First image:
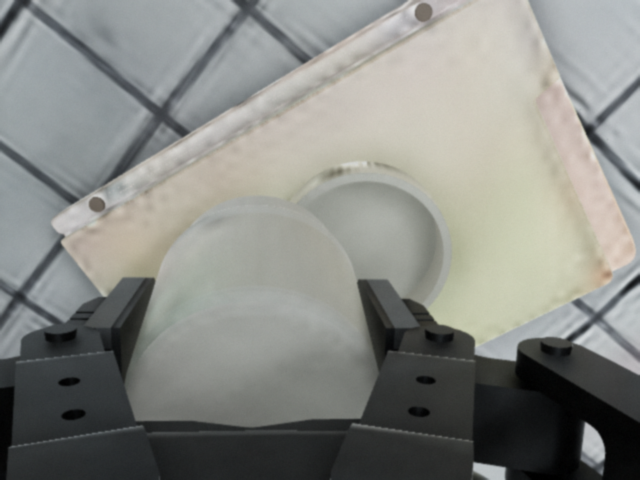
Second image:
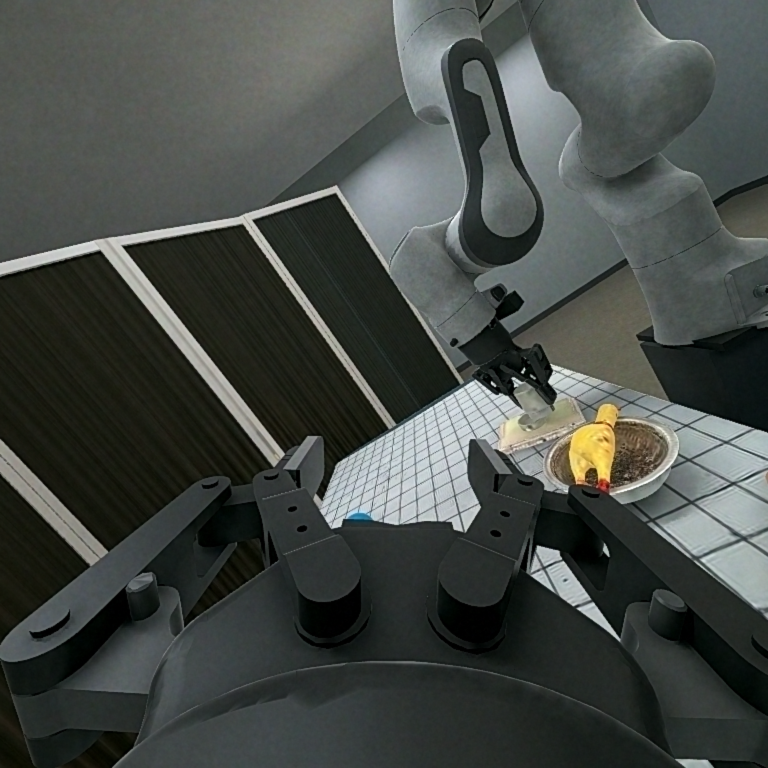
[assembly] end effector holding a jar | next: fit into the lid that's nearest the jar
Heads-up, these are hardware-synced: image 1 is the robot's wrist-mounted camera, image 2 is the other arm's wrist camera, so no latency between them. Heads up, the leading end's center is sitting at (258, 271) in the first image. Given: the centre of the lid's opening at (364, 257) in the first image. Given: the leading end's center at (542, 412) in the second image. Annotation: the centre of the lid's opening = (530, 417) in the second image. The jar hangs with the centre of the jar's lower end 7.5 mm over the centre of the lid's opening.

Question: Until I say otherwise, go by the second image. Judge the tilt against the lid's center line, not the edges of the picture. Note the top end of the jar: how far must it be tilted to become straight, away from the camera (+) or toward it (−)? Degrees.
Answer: -6.0°
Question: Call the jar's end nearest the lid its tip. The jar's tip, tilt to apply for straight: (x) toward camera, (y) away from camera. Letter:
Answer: y
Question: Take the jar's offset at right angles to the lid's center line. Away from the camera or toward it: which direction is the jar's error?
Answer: Toward the camera.
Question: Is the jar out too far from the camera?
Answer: No
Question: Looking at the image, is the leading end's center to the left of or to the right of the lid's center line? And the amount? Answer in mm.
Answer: Right, 21.5 mm
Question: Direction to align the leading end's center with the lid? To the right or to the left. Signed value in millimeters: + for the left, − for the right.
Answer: 21.5
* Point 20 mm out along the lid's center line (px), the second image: (524, 408)
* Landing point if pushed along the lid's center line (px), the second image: (544, 416)
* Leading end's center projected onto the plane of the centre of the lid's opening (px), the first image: (260, 260)
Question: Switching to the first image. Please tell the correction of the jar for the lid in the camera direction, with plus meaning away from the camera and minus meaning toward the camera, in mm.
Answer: -1.0 mm
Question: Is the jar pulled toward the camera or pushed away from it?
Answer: pushed
